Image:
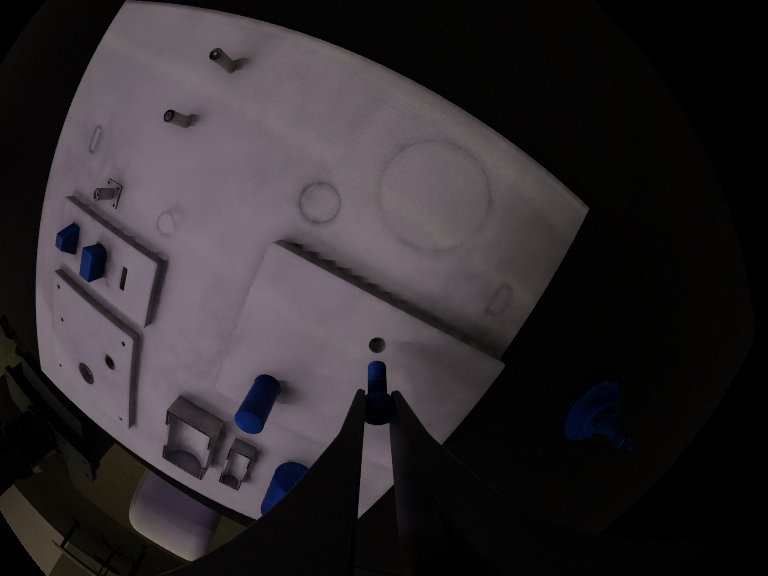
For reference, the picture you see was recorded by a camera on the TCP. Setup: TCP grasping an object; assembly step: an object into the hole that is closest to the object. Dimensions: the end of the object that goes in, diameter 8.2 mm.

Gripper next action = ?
Tilt the object's tail end 15° toward the viewer, pivoting on its leading end. Move the object 0.6 mm to the right and 3.4 mm away from the viewer. Then slide it straight in.
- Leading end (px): (376, 366)
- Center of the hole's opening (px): (377, 345)
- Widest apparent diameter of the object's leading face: 18 px
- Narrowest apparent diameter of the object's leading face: 13 px
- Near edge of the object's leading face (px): (376, 359)
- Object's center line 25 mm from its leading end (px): (377, 410)
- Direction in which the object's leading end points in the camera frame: [-0.02, -0.50, 0.86]
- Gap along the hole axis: 28.2 mm
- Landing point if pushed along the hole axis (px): (376, 339)
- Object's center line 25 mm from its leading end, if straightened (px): (377, 398)
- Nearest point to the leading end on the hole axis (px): (378, 372)
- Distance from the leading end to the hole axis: 3.4 mm
